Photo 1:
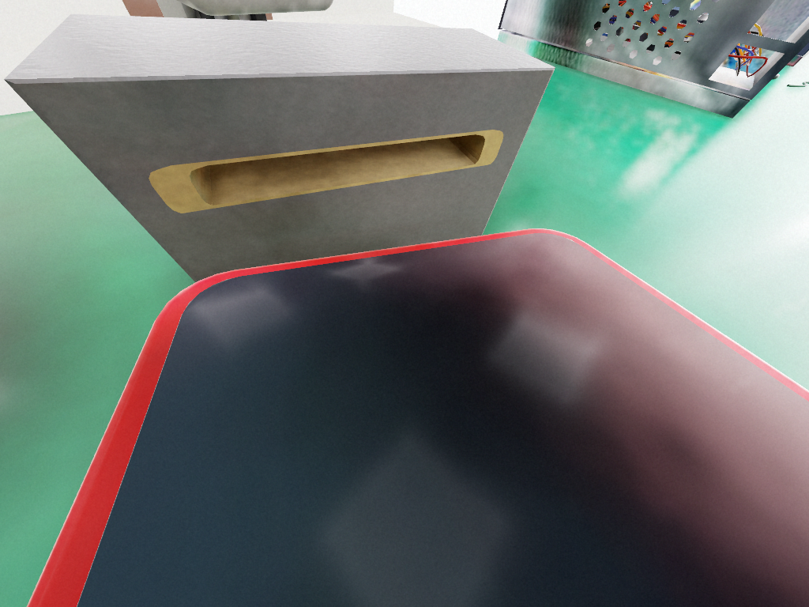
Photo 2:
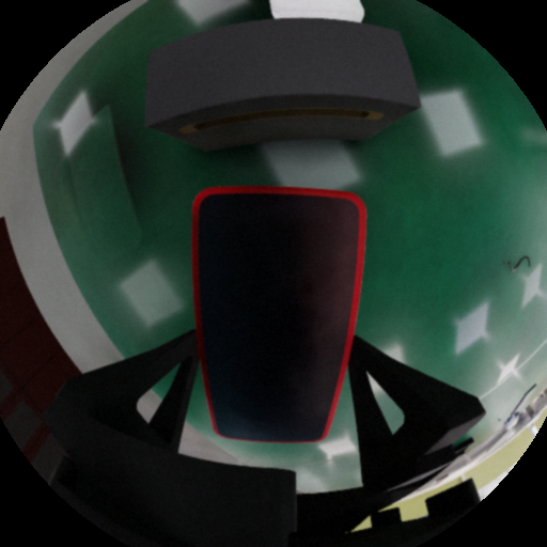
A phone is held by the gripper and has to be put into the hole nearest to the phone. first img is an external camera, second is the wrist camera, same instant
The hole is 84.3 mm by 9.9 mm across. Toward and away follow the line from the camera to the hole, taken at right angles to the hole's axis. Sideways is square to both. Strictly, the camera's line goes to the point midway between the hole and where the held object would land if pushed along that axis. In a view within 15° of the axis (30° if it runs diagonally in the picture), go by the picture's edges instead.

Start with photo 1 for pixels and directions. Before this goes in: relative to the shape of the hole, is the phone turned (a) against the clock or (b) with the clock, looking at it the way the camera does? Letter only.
b
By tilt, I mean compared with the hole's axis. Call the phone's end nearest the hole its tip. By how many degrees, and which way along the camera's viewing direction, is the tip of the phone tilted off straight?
12.3° away from the camera
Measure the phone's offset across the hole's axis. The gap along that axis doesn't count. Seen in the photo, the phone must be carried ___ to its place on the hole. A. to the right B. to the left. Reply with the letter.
A
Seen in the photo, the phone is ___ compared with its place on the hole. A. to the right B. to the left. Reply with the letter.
B
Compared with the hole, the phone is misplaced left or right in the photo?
Left
